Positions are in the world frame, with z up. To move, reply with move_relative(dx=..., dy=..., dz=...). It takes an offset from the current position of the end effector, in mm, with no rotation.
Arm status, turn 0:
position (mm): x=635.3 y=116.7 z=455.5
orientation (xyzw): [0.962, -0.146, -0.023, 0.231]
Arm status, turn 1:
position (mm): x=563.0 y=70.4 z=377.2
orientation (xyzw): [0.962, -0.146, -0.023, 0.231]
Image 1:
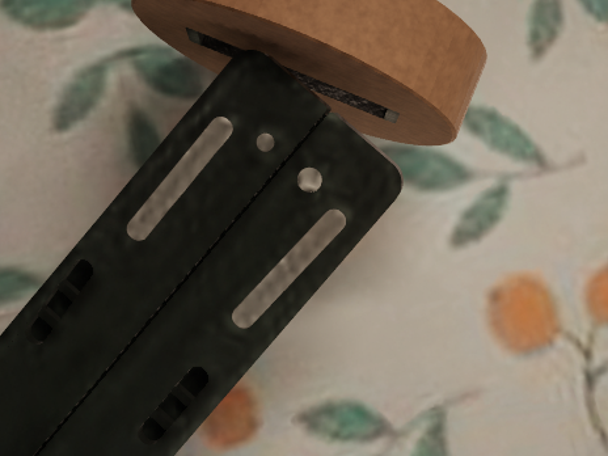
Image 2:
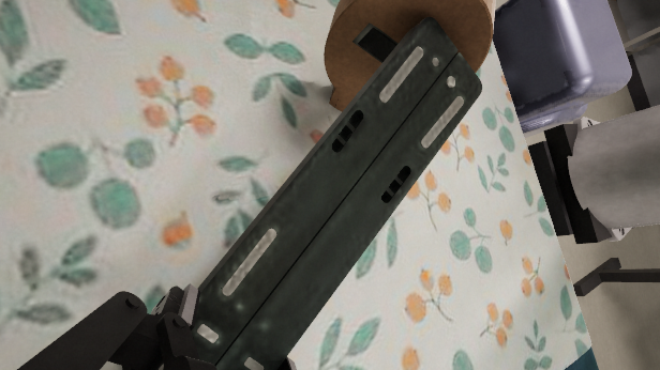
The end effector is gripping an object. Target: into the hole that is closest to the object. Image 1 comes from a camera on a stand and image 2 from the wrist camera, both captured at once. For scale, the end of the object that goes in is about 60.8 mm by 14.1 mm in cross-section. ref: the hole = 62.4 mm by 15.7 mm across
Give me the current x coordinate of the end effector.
563.0 mm
